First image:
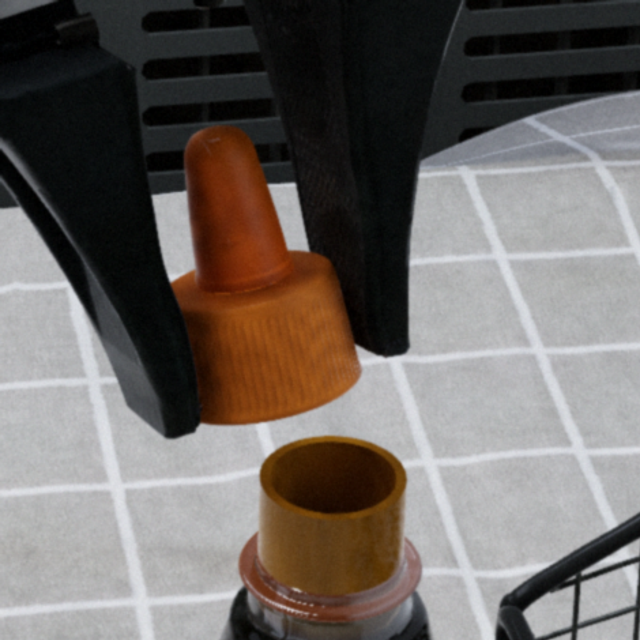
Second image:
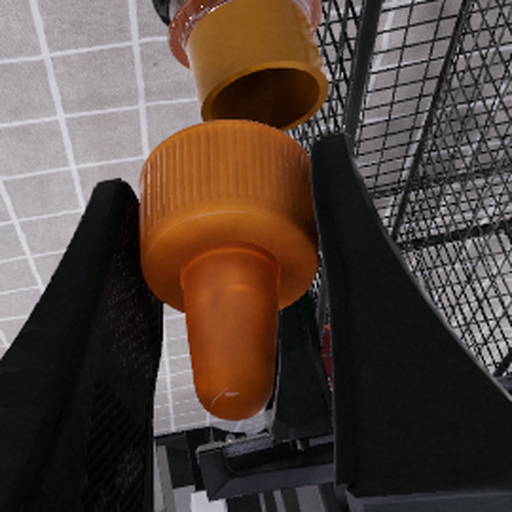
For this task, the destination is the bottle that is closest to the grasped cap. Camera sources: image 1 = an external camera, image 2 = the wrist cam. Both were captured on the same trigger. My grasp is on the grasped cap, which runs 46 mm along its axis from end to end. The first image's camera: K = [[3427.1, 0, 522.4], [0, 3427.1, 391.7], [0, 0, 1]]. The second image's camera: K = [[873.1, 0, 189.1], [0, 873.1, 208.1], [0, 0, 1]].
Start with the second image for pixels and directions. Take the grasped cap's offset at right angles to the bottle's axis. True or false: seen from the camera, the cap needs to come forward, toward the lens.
False

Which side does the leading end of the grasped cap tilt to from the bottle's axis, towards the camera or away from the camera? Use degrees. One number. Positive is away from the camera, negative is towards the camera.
17

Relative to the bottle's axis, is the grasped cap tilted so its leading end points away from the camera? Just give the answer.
Yes

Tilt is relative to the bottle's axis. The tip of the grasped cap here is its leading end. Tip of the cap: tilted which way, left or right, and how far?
7° to the right

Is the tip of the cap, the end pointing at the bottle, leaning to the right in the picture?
Yes
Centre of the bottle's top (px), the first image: (333,476)
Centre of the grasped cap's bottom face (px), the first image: (269,389)
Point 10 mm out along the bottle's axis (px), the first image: (335,428)
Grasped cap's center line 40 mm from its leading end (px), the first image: (222,162)
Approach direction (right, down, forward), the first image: [-0.06, 0.84, 0.55]
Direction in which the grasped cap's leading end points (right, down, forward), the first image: [0.17, 0.92, 0.34]
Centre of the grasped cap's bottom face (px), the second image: (227,184)
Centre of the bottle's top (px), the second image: (265,102)
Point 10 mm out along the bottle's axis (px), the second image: (277,146)
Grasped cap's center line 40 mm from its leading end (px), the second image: (235,375)
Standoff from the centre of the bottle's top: 17.5 mm
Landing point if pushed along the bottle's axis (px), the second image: (208,105)
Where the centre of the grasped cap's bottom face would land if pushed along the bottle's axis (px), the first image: (267,475)

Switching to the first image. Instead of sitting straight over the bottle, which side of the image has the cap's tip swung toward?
Right
